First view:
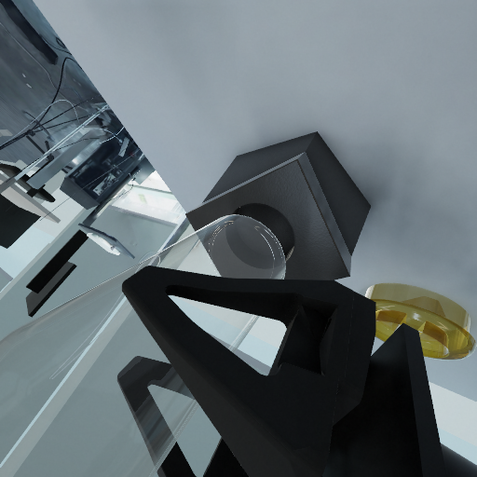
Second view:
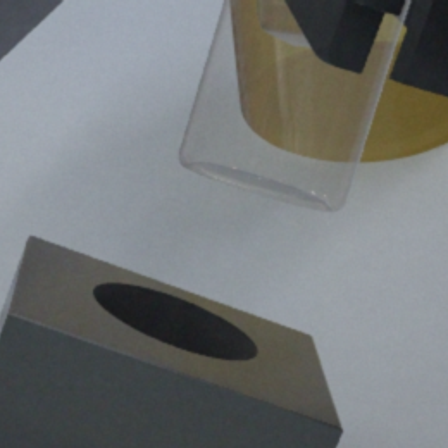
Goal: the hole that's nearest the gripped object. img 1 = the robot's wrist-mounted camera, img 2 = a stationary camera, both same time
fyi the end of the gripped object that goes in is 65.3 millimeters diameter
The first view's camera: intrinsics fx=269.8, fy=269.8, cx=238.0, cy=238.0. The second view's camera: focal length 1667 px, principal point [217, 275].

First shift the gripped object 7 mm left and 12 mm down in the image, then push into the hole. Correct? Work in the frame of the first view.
Not yet. Tilt the gripped object's rear end 6° right and 3° down in the image, pivoting on its leading end. Then make that move, and slide it straight in.
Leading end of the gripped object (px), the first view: [243, 257]
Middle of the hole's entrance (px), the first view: [258, 237]
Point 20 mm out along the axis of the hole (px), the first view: [251, 247]
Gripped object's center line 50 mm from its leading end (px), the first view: [203, 293]
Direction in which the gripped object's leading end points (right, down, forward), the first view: [0.47, -0.35, 0.81]
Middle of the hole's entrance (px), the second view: [175, 320]
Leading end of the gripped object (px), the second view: [259, 187]
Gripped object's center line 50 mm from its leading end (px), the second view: [298, 58]
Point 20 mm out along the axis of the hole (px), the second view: [194, 272]
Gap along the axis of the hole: 57 mm
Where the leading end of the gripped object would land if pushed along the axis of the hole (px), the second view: [204, 325]
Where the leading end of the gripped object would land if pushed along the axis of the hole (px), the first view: [266, 226]
